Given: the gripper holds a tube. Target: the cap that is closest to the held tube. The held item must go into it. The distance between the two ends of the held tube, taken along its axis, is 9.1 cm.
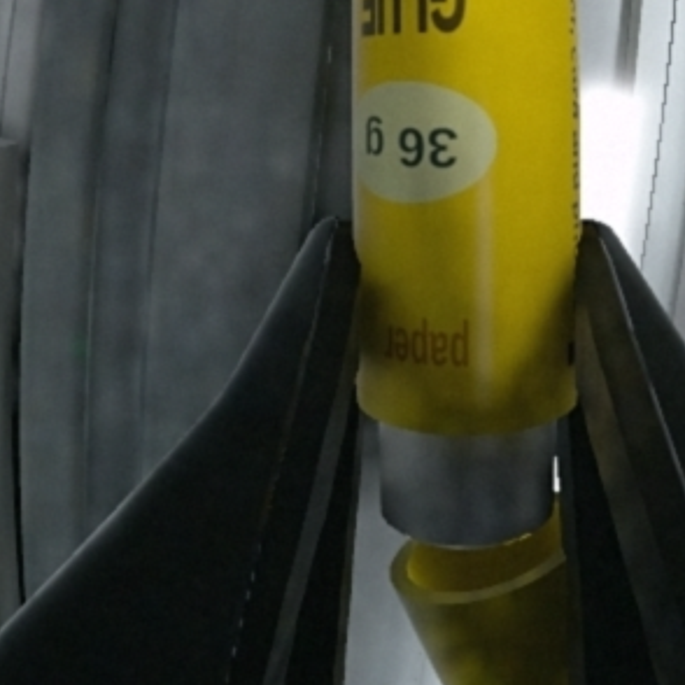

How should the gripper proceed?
Swing the tube's rear end 19° to the left, pivoting on its leading end. Move the tube 1.0 mm to the right and 5.3 mm away from the viewer. Then push it straight in.

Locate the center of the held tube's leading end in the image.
(467, 514)

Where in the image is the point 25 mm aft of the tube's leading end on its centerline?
(467, 316)

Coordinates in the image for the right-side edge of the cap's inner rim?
(569, 511)

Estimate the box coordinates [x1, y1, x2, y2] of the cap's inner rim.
[406, 498, 573, 592]

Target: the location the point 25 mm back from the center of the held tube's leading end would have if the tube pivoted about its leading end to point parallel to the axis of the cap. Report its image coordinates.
(392, 329)

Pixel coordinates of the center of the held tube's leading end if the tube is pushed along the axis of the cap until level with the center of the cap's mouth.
(489, 565)
